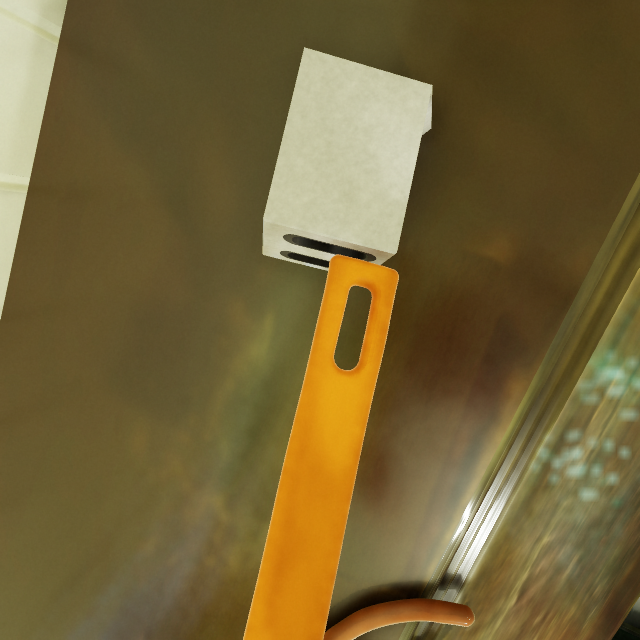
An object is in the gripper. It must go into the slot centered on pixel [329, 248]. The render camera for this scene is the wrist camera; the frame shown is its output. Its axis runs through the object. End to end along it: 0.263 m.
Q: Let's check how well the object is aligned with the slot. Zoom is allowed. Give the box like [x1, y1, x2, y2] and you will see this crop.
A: [210, 210, 560, 560]
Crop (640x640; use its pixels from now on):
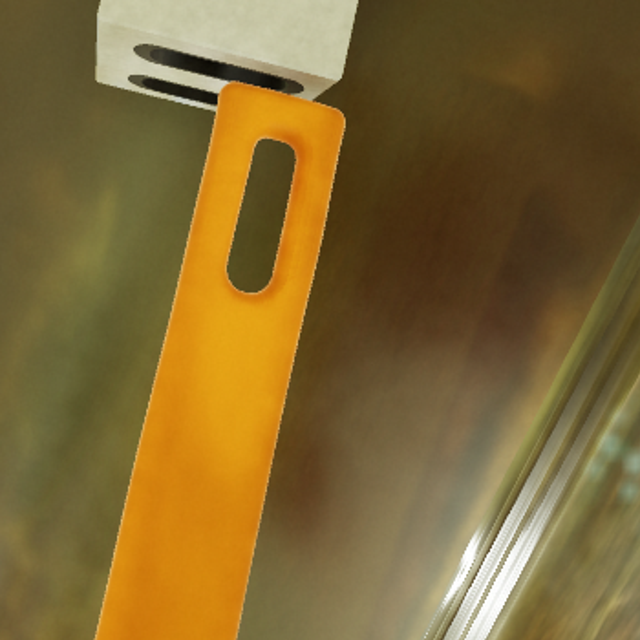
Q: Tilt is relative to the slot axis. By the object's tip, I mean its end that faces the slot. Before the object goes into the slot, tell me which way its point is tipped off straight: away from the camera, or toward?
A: Away
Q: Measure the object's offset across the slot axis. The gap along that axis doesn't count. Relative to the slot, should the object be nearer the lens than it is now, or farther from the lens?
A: Farther
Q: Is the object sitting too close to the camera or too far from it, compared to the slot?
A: Too close
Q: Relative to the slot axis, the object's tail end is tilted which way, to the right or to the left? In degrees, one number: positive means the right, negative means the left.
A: 0
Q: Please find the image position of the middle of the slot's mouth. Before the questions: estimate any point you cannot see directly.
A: (218, 70)
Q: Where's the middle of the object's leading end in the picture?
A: (285, 95)
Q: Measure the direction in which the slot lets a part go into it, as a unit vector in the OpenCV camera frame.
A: [0.22, -0.97, 0.09]
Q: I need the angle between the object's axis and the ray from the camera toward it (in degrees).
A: 69 degrees
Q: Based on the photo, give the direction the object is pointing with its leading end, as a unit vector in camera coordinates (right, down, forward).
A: [0.22, -0.95, 0.23]
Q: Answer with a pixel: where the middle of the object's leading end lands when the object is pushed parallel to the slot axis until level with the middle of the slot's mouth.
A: (290, 74)
